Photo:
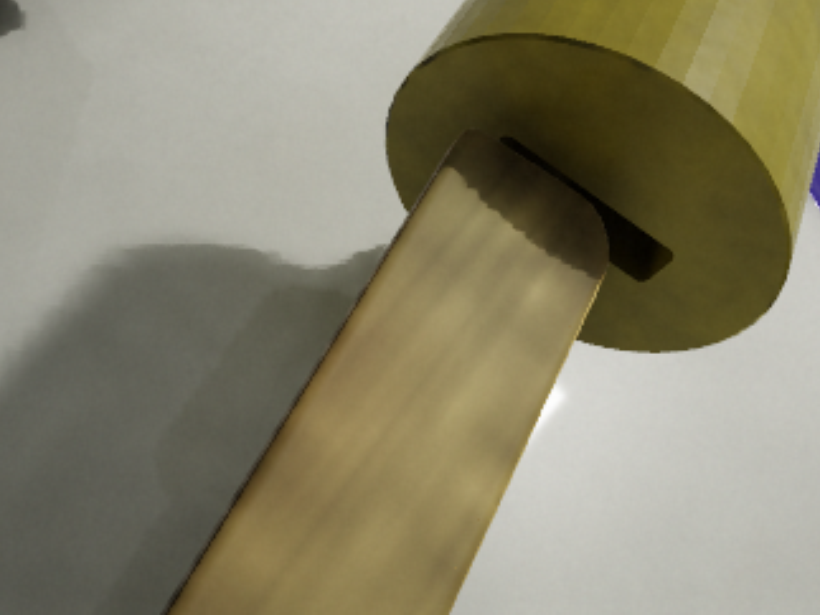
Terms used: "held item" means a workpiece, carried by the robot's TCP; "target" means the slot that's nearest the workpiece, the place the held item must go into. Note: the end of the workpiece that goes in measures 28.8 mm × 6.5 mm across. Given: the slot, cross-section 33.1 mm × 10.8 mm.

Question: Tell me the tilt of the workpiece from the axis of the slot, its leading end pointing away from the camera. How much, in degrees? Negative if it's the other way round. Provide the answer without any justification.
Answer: +3
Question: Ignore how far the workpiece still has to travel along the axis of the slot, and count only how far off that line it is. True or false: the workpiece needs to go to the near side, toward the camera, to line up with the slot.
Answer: False
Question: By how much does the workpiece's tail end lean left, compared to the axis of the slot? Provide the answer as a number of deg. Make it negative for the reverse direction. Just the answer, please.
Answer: +1
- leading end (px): [544, 181]
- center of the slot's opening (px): [575, 210]
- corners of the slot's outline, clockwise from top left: [504, 132], [678, 255], [642, 284], [475, 166]
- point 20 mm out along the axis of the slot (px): [527, 309]
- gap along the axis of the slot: 3 mm
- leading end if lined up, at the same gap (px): [569, 222]
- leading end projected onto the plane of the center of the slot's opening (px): [551, 169]
